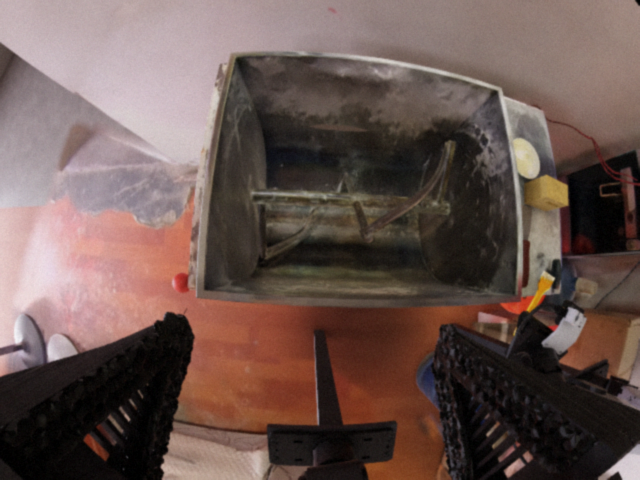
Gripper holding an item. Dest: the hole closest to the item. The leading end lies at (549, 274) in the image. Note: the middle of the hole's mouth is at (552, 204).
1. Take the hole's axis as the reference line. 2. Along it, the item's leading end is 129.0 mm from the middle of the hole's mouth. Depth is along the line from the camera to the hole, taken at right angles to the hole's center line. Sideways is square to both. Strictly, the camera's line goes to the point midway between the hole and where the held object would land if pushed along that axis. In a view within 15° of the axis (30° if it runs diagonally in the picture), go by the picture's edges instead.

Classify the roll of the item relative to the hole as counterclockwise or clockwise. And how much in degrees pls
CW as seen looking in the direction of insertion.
Unclear from this view: somewhere between 4° clockwise and 25° counterclockwise. I'd look again from closer, or from another side.

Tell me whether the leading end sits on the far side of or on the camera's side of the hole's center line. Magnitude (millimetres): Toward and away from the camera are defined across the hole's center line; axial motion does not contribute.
Can't tell exactly from this view: somewhere between 15.0 mm to the camera's side and 11.0 mm to the far side. I'd look again from closer, or from another side.

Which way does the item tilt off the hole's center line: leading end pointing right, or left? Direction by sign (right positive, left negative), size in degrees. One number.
21

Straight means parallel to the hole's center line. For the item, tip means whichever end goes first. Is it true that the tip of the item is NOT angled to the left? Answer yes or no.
yes

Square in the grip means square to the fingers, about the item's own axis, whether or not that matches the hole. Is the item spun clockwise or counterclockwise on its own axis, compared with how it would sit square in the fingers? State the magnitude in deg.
Can't tell exactly from this view: probably between 11° clockwise and 18° counterclockwise. A closer look or another angle would help.

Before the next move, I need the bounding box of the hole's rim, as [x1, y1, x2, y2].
[545, 201, 559, 207]

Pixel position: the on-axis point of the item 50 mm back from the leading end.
(536, 299)

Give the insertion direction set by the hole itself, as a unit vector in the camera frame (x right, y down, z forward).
[0.18, -0.98, 0.09]

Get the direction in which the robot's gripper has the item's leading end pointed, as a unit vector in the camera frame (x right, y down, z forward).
[0.42, -0.89, -0.18]

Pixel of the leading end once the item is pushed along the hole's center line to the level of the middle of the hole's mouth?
(552, 203)

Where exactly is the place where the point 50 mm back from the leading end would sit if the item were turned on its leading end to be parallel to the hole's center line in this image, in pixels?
(545, 302)
